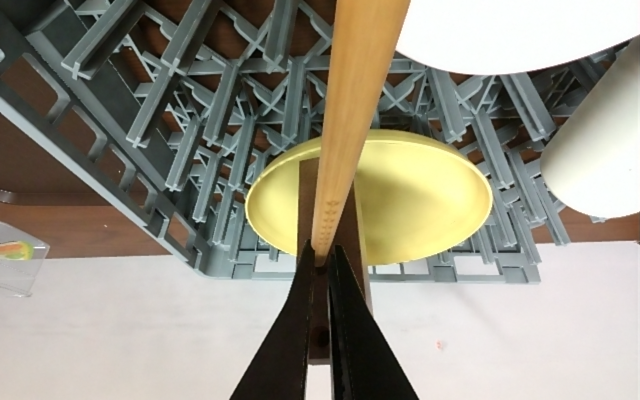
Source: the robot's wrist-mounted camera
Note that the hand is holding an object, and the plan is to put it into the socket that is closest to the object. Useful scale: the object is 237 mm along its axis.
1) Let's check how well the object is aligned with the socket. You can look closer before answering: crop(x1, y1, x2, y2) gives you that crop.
crop(270, 200, 370, 300)
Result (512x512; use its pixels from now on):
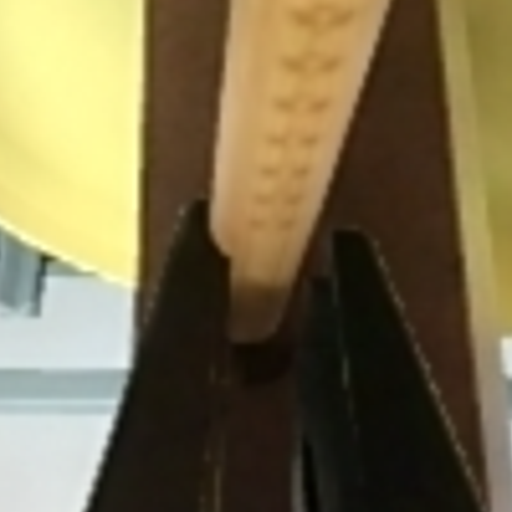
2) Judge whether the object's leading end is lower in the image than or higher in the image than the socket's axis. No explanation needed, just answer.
lower
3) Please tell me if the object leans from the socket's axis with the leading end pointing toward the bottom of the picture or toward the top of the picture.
up
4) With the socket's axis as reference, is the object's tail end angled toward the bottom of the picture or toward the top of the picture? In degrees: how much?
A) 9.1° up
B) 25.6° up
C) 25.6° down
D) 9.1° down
D
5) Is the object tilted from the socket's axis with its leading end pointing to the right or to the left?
left
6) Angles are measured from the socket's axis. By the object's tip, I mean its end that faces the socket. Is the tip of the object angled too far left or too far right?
Too far left
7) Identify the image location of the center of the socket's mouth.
[252, 343]
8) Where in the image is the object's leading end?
[241, 306]
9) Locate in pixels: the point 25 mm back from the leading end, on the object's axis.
[258, 231]
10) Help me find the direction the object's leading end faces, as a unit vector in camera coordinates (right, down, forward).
[-0.06, 0.42, 0.91]
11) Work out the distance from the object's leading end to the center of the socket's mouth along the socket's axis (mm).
17.6
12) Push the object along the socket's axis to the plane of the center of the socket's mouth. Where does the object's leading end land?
[288, 370]
